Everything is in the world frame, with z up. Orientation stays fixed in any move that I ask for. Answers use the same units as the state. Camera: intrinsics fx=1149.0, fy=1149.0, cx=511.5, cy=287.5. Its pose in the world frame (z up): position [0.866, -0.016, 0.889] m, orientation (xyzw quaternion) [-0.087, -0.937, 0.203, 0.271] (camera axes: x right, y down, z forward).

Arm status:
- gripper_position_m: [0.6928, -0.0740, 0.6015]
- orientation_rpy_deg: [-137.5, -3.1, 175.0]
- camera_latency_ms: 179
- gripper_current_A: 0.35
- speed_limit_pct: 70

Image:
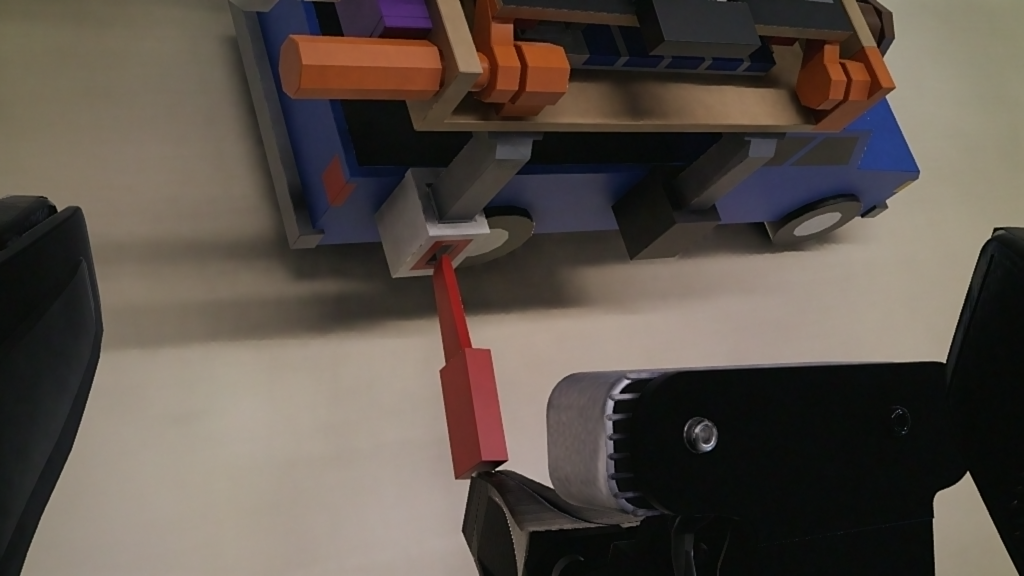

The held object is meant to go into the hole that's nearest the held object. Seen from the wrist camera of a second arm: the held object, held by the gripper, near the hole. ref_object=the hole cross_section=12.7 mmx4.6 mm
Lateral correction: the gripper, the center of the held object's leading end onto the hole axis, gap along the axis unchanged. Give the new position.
[0.6924, -0.0740, 0.6015]
